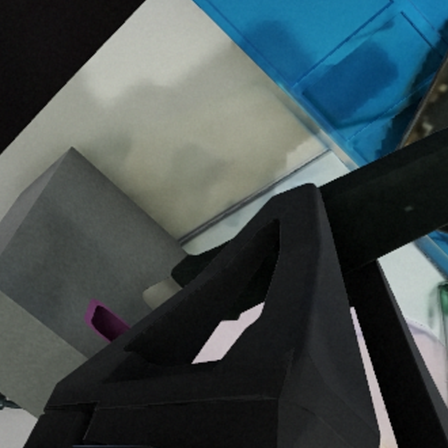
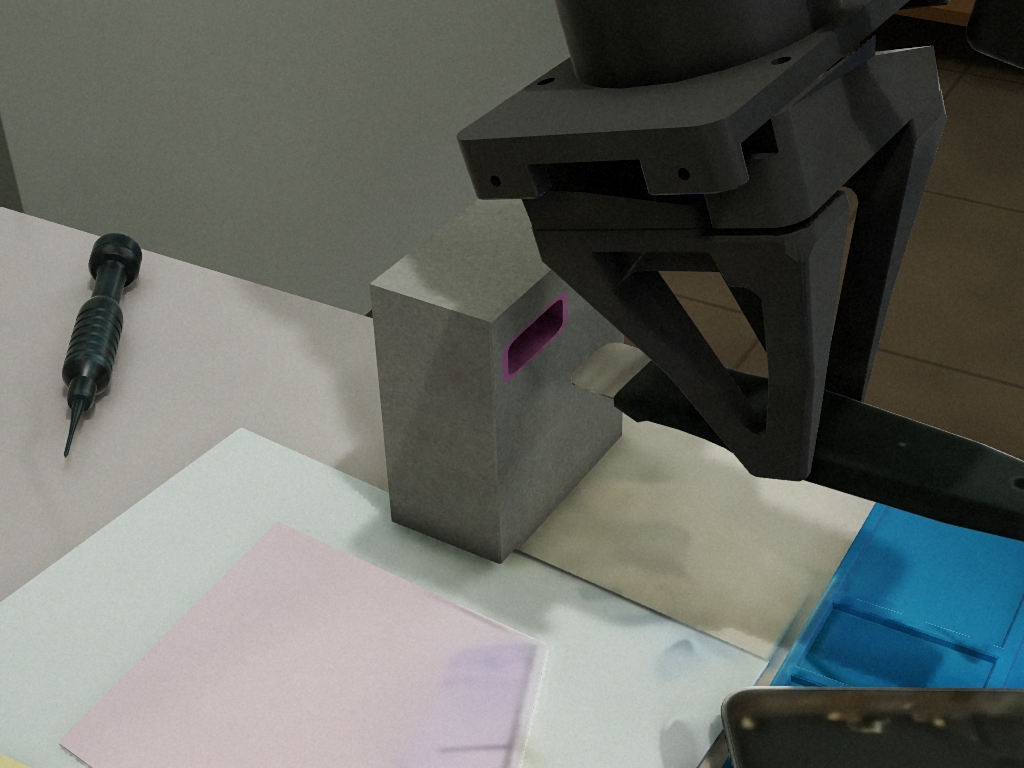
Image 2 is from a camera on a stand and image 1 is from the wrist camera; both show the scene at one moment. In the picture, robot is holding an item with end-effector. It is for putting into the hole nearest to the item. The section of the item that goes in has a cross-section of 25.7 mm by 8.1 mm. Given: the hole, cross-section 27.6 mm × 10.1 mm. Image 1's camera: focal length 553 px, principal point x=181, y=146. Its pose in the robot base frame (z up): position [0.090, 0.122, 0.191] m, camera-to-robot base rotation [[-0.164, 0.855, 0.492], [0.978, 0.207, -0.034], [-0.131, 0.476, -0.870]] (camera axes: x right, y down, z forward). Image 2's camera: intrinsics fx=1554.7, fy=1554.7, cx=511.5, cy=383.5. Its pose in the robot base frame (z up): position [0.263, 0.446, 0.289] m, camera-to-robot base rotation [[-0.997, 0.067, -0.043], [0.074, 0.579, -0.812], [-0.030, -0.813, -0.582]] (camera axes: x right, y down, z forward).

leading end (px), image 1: x=158, y=314
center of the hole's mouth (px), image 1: x=124, y=337
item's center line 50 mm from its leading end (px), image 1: x=286, y=252
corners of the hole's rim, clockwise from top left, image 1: x=98, y=302, x=156, y=349, x=150, y=373, x=89, y=324
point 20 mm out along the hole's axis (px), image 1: x=165, y=311
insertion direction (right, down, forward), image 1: [-0.71, 0.57, 0.42]
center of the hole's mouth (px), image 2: x=536, y=336
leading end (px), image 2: x=586, y=360
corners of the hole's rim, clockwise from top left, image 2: x=507, y=346, x=562, y=295, x=562, y=327, x=508, y=378
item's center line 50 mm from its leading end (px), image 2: x=758, y=416
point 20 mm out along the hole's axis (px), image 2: x=603, y=357
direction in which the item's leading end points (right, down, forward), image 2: [-0.80, -0.28, 0.53]
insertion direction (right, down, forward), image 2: [-0.85, -0.29, 0.44]
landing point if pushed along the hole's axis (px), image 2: x=535, y=343
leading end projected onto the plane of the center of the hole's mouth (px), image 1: x=126, y=334
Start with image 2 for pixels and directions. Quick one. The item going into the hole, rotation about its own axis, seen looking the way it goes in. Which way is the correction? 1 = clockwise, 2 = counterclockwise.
1
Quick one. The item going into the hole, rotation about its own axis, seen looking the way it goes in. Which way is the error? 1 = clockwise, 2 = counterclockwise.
2
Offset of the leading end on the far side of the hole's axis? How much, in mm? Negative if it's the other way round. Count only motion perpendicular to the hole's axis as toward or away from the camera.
0.8
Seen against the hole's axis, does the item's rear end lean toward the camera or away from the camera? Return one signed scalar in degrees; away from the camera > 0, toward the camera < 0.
-5.8
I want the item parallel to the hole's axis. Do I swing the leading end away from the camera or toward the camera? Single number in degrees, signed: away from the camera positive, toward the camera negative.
-5.8
